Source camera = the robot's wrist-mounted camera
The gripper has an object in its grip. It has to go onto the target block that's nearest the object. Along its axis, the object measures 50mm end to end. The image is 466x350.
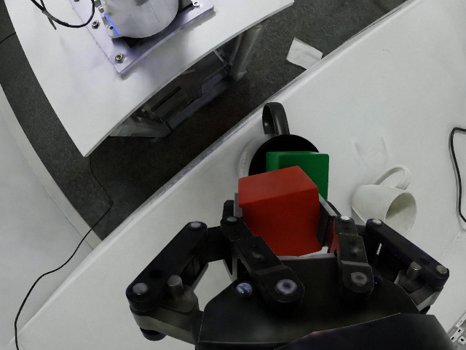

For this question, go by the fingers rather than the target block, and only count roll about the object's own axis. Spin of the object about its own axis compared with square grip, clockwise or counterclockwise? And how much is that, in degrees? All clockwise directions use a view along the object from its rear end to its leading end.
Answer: counterclockwise, 14°
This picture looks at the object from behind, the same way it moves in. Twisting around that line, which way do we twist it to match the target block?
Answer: Clockwise.
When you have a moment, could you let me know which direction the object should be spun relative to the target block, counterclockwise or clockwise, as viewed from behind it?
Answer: Clockwise
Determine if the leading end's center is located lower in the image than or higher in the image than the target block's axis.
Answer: lower
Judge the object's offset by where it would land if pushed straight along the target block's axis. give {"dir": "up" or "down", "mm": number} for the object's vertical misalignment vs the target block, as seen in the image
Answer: {"dir": "down", "mm": 11.4}
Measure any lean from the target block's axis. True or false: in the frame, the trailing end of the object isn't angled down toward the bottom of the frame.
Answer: False
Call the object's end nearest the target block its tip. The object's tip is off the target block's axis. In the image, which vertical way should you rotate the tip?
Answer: Down
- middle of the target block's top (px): (305, 182)
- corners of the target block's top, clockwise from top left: (278, 154), (329, 153), (327, 206), (278, 210)
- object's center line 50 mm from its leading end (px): (284, 230)
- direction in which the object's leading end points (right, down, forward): [0.02, -0.31, 0.95]
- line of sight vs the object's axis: 25°
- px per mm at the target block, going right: 1.0
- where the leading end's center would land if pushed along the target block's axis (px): (270, 195)
